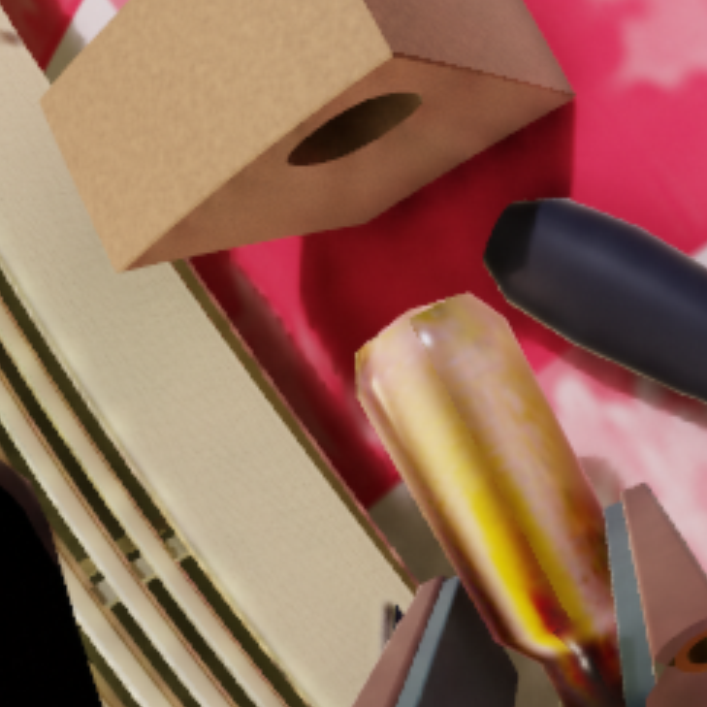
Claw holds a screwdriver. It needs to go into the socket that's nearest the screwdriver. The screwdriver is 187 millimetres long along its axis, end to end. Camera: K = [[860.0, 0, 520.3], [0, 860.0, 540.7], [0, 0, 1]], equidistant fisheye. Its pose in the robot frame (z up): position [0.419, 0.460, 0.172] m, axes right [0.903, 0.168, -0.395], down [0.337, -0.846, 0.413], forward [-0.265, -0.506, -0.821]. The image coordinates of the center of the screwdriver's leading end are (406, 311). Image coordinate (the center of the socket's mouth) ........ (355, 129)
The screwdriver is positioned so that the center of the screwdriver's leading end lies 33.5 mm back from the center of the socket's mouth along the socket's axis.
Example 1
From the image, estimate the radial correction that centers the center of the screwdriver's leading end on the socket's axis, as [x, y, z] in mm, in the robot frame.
[-3.2, -2.6, -18.3]
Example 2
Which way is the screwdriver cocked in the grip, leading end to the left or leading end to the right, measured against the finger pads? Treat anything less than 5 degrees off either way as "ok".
ok
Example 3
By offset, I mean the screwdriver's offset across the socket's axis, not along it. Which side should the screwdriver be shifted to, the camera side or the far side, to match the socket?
The far side, 17.8 mm.
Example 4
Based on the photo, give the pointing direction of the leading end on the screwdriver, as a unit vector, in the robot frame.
[-0.66, 0.75, 0.00]
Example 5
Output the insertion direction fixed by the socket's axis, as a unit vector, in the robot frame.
[-0.64, 0.77, 0.00]
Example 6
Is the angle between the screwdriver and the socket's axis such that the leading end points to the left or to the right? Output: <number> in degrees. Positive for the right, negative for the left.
-1.1
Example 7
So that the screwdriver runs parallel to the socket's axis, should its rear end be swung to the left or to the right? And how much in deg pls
Left, 1.1 degrees
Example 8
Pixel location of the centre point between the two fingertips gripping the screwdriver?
(559, 598)
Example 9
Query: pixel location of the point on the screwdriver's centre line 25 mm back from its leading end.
(487, 461)
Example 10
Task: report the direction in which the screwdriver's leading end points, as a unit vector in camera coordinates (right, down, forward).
[-0.47, -0.86, -0.20]
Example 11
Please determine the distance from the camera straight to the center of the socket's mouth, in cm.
15.0 cm
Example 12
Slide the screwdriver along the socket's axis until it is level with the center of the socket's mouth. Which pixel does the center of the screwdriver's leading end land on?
(306, 118)
